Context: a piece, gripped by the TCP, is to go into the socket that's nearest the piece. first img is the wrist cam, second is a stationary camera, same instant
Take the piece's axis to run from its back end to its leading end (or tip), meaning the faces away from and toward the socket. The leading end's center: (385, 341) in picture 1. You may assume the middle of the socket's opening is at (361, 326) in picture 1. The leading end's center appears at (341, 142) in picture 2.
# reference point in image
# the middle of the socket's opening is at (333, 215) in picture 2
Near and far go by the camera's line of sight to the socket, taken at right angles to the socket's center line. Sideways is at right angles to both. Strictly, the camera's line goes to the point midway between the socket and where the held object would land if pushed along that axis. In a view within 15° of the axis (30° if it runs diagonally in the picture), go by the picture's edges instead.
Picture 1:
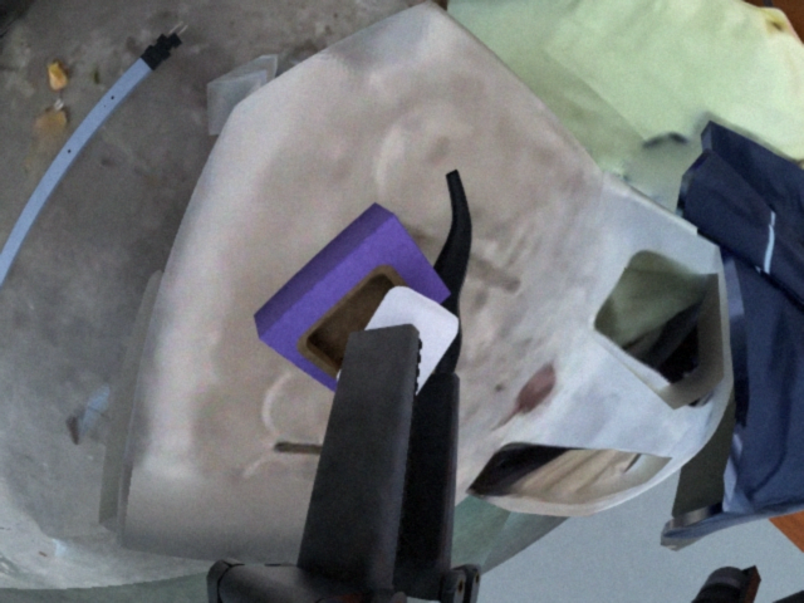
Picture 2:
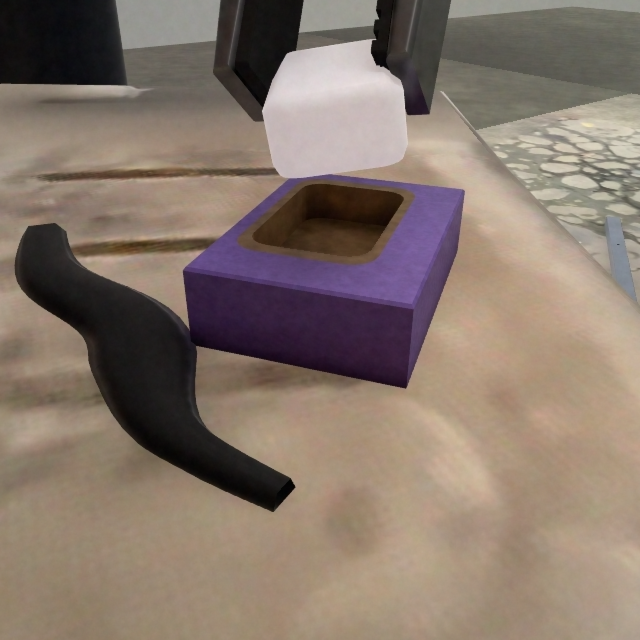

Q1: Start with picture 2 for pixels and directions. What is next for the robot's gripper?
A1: Swing the piece's back end 9° to the right and 4° away from the viewer, pivoting on its leading end. Roll it 17° clockwise, as seen from its back end. Shift the piece 1.6 mm to the left and 5.0 mm away from the viewer. Then push it straight in.
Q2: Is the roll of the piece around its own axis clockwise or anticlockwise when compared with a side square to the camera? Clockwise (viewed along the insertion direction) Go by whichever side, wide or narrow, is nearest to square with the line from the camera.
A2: Clockwise
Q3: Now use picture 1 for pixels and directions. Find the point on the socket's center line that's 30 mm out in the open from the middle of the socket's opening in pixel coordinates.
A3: (395, 373)
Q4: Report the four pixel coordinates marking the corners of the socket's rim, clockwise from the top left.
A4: (300, 343), (382, 268), (417, 310), (344, 376)
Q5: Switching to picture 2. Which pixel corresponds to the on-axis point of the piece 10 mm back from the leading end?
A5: (334, 94)
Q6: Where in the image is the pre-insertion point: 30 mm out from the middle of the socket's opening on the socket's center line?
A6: (335, 81)
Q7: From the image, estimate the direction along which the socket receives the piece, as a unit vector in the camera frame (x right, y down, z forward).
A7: [0.00, 0.86, 0.52]
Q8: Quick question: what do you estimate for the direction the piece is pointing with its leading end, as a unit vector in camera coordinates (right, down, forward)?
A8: [0.15, 0.82, 0.56]
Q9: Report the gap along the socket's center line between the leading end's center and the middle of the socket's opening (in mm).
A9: 18.6 mm
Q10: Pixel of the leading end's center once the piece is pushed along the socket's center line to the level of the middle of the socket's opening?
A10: (339, 223)
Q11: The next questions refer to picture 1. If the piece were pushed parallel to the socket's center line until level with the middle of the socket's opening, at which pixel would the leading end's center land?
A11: (365, 314)
